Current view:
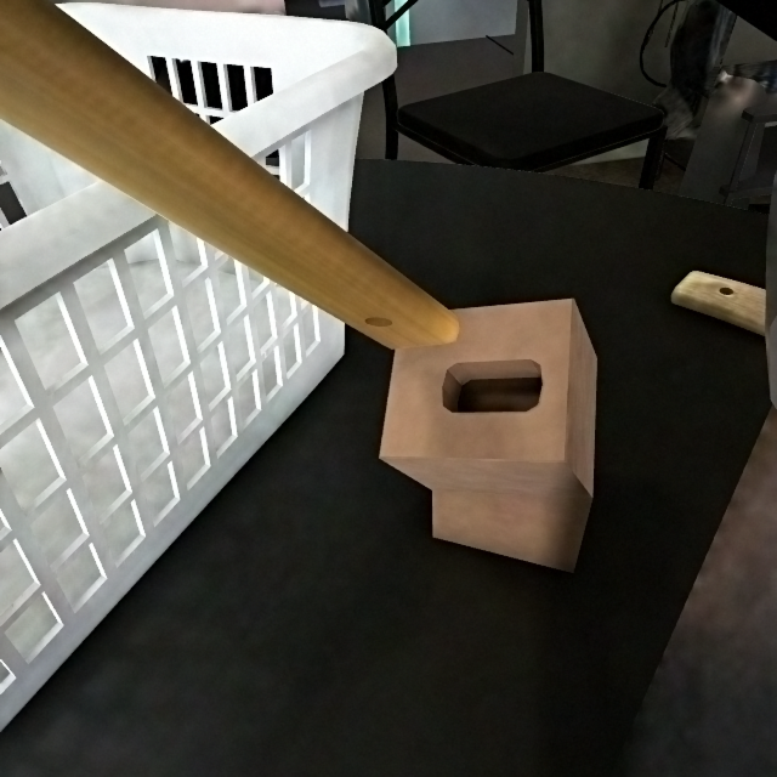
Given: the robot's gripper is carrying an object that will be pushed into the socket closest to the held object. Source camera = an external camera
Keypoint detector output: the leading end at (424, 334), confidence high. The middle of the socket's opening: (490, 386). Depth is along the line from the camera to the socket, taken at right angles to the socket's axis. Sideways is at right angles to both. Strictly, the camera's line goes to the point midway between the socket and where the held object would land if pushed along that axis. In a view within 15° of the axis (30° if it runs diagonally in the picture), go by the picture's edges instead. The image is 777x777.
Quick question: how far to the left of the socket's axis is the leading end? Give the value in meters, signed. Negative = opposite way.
0.0039

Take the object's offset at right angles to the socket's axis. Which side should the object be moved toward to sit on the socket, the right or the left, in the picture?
right

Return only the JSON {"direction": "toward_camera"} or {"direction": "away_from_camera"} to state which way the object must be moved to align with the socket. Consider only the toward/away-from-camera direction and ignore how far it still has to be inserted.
{"direction": "toward_camera"}

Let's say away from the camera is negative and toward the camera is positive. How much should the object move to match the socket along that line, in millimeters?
+14.5 mm

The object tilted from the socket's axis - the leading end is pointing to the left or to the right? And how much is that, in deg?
right, 8°

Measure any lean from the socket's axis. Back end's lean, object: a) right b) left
b

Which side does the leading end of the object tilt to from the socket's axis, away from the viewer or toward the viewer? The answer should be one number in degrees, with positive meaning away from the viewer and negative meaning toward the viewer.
3

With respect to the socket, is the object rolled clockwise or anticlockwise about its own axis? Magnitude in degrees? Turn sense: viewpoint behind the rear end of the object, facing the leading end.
0°

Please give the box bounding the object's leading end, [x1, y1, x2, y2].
[390, 318, 461, 350]

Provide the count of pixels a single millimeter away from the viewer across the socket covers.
3.8

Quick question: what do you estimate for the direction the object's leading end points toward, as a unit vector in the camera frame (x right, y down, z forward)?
[0.50, 0.24, 0.83]

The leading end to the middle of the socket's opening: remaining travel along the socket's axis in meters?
0.0129 m

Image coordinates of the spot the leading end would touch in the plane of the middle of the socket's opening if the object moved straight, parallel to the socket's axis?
(444, 357)

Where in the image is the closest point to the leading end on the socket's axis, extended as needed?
(472, 364)
